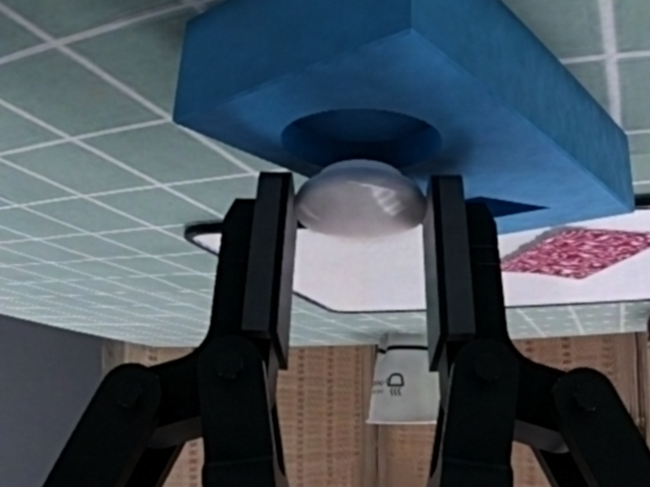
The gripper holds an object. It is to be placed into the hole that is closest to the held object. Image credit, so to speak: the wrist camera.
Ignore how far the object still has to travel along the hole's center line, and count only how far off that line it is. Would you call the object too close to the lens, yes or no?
No
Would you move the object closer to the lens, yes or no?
Yes
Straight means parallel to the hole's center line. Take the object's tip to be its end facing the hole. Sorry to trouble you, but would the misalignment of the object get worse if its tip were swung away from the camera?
Yes
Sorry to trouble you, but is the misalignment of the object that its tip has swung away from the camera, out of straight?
Yes
